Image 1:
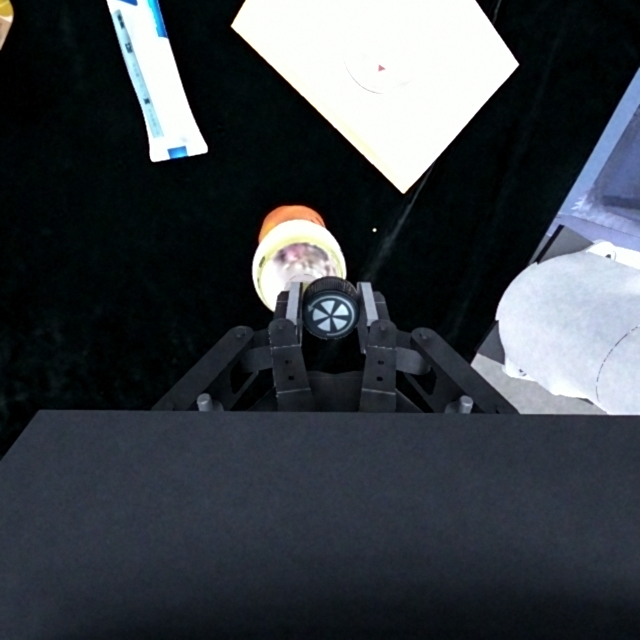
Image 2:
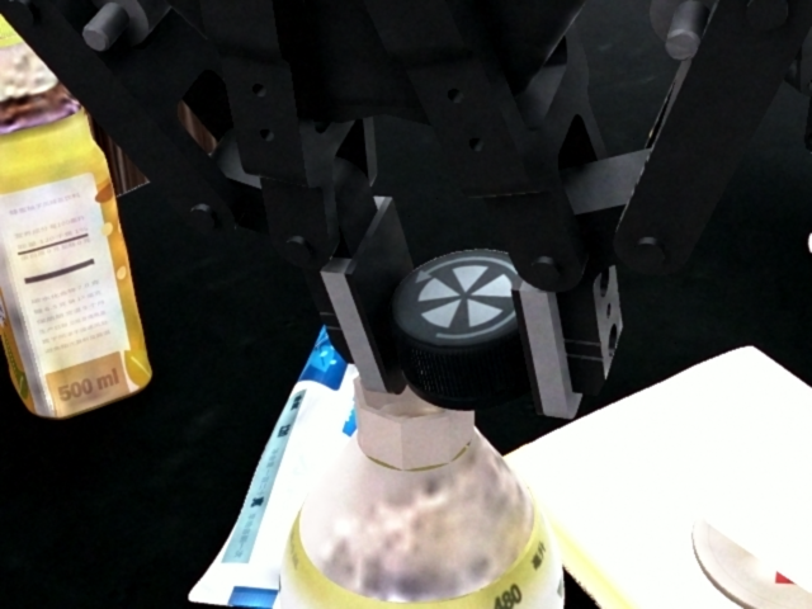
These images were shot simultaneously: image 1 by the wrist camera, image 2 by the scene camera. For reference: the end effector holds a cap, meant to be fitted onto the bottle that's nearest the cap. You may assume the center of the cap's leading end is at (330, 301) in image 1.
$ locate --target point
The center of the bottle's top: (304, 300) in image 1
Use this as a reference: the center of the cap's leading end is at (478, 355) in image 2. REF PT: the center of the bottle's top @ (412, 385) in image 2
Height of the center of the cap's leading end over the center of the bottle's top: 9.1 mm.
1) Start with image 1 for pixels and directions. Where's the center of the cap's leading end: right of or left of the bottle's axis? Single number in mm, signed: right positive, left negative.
13.9
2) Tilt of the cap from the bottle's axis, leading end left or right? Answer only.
Right
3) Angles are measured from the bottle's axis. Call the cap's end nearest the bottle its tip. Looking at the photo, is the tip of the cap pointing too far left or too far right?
It's pointing too far right.
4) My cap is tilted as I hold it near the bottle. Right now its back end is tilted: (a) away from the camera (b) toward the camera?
a
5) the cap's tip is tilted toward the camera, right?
yes
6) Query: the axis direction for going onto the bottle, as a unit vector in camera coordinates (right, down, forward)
[-0.10, -0.39, 0.92]
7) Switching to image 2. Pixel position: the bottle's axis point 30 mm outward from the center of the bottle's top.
(407, 263)
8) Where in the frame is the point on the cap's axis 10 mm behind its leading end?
(470, 319)
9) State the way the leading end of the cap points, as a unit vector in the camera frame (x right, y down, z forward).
[0.20, 0.75, 0.63]
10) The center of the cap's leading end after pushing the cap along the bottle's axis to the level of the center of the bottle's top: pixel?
(478, 391)
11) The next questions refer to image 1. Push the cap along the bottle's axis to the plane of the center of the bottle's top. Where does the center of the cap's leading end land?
(328, 295)
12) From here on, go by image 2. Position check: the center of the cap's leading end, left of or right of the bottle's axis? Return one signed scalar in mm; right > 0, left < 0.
13.7
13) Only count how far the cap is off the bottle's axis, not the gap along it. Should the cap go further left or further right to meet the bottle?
left
